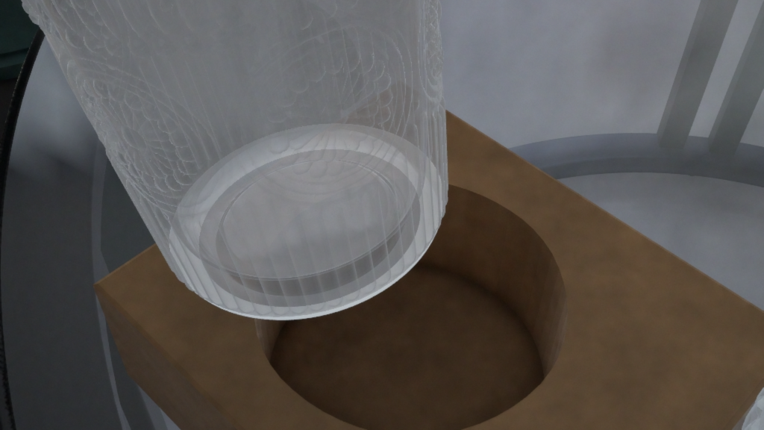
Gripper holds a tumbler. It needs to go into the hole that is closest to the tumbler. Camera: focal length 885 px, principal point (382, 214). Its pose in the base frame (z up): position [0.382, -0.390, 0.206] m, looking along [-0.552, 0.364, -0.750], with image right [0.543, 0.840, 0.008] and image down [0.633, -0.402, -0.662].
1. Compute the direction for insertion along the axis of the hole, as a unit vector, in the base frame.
[0.00, 0.00, -1.00]
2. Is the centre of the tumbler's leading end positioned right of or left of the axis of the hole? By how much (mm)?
left, 24 mm
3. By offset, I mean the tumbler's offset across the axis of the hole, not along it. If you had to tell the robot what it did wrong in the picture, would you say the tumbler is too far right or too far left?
I'd say it's too far left.
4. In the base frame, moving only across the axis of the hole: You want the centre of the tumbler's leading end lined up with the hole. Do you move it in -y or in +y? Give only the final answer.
+y
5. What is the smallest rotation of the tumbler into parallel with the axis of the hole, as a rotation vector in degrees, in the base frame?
[-4, 9, 0]
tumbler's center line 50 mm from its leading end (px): (259, 44)
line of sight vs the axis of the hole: 36 degrees
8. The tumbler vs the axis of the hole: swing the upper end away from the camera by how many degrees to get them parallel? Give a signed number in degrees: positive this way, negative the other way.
-6
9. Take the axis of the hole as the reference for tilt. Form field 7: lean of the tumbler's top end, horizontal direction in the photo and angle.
Left, 9°
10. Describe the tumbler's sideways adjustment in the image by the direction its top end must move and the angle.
Right, 9°
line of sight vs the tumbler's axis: 48 degrees
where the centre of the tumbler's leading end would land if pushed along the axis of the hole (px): (309, 234)
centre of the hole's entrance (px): (410, 292)
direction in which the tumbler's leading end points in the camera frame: [0.14, 0.72, 0.68]
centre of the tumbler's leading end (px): (308, 221)
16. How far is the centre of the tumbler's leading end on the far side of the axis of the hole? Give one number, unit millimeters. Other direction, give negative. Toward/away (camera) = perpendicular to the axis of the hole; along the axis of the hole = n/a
18
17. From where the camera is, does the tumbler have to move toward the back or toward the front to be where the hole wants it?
front
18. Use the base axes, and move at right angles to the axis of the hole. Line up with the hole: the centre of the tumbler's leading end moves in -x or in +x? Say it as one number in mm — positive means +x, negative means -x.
28
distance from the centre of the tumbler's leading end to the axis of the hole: 30 mm
